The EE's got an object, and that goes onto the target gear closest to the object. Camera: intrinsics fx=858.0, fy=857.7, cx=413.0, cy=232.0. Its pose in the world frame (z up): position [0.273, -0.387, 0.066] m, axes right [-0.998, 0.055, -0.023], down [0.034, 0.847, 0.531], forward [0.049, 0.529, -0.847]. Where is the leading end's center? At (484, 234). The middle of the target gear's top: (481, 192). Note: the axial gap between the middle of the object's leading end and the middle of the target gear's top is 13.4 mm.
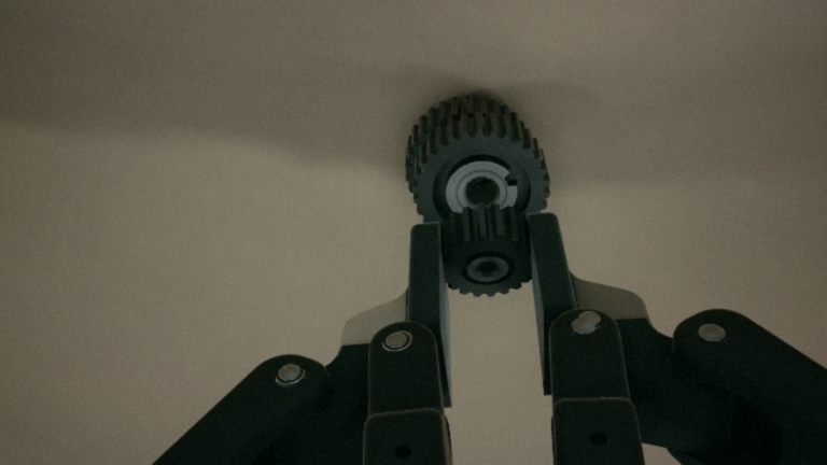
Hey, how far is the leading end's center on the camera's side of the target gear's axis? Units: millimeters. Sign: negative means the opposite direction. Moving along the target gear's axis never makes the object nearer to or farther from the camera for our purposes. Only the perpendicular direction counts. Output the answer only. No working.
-3.4
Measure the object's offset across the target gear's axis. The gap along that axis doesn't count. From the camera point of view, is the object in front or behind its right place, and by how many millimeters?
Behind, 3.4 mm
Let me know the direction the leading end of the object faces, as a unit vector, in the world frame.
[0.02, -0.32, -0.95]
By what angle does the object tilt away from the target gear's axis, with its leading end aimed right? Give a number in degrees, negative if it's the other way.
0
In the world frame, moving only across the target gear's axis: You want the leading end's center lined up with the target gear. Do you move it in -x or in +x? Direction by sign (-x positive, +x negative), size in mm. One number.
-0.1
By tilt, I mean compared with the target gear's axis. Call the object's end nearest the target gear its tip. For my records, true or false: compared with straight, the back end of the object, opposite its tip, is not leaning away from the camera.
False
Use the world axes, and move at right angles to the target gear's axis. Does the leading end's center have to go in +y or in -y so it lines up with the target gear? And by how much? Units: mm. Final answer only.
-y, 3.4 mm
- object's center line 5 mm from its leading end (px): (486, 252)
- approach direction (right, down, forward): [0.02, -0.53, 0.85]
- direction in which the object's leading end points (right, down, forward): [-0.02, -0.77, 0.64]
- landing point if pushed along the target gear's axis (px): (482, 204)
